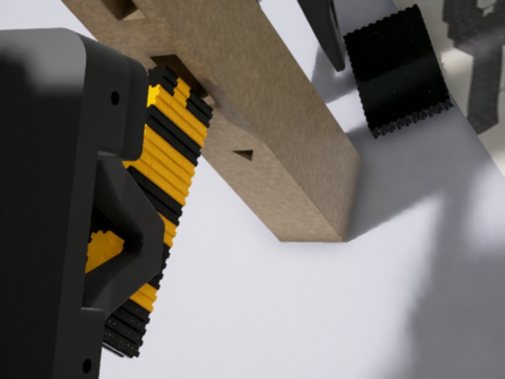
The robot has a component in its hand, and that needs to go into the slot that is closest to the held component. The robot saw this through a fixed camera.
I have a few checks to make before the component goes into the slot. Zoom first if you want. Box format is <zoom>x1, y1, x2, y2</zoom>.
<zoom>60, 10, 300, 250</zoom>
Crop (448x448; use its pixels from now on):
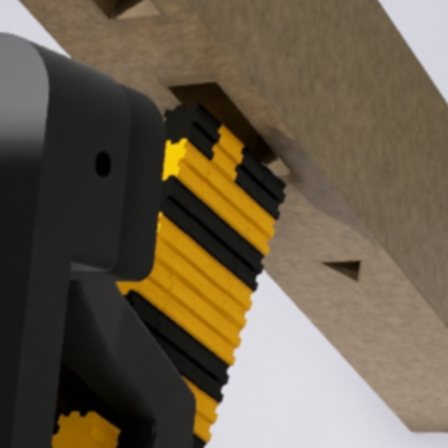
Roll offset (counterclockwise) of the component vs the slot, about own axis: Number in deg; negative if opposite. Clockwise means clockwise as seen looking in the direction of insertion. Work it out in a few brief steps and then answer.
Across its leading end, its midline runs from (183, 103) to (270, 185)
Matched to the slot, that would run from (190, 103) to (263, 185)
So it's rolled about 7° counterclockwise
=> 7
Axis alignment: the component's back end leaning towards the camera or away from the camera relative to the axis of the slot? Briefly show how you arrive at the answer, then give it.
If it were straight, the component would be seen about 60° from end-on
It's seen about 62° from end-on
Its back end leans 62 - 60 = 2° away from the camera, so its leading end points towards the camera
=> Away
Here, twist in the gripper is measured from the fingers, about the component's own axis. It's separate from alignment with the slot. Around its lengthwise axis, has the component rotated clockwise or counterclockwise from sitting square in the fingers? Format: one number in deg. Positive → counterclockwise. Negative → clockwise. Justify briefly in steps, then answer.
Across its leading end, its midline runs from (183, 103) to (270, 185)
Square in the fingers, that would run from (194, 103) to (260, 185)
So it's rolled about 10° counterclockwise
=> 10
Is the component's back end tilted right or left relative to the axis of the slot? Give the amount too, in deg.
Left, 1°
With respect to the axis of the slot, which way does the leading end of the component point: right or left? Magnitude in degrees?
Right, 1°
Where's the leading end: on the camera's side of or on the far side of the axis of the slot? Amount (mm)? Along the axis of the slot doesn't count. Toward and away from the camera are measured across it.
Camera's side, 0.7 mm
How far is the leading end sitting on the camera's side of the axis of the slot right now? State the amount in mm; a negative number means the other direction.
0.7
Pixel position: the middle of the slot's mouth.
(231, 131)
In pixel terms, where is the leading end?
(228, 145)
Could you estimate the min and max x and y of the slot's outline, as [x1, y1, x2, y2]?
[166, 81, 292, 177]
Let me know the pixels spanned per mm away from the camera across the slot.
3.3
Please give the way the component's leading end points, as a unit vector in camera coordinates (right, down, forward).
[0.25, -0.88, 0.40]
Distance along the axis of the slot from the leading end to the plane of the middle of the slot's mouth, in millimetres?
2.9 mm
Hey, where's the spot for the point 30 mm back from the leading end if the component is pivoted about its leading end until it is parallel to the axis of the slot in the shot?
(177, 316)
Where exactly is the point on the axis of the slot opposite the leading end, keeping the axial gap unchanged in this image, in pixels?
(226, 147)
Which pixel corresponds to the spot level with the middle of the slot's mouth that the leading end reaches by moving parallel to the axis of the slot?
(233, 130)
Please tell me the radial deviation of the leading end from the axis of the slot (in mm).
0.7 mm
